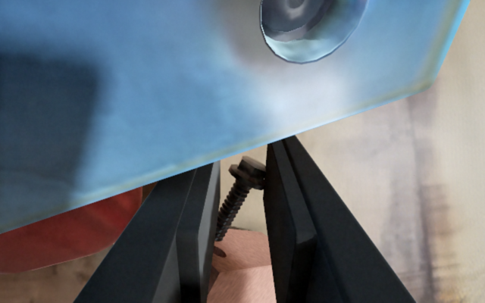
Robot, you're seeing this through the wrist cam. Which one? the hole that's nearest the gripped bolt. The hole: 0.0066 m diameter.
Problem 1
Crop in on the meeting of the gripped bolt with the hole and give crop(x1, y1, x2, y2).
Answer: crop(120, 130, 280, 290)
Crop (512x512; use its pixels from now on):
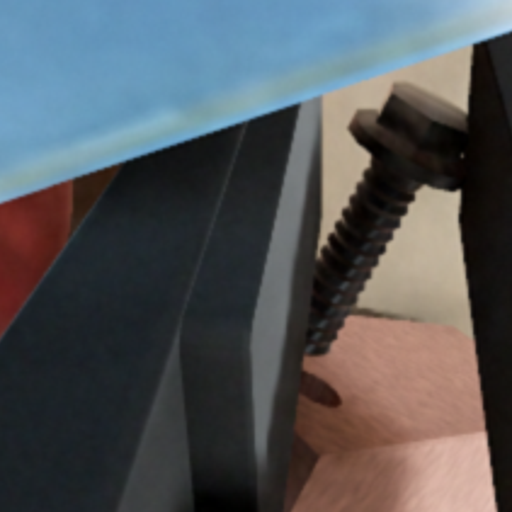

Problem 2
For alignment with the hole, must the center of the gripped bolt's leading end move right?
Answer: Yes

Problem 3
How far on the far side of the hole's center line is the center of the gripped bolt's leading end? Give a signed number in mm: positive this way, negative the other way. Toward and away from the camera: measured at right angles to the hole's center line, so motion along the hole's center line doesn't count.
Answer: 1.9

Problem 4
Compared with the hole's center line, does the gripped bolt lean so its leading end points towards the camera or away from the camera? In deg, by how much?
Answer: Away, 13°

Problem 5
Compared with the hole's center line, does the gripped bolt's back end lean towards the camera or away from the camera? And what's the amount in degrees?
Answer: Towards, 13°
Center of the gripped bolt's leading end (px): (302, 341)
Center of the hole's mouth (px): (312, 387)
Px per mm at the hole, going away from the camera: 3.7
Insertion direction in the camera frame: [-0.48, 0.88, -0.03]
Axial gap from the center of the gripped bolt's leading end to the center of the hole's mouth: 2.7 mm
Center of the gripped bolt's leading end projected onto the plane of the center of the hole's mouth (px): (289, 365)
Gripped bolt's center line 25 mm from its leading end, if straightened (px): (420, 122)
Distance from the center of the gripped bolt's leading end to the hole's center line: 3.5 mm
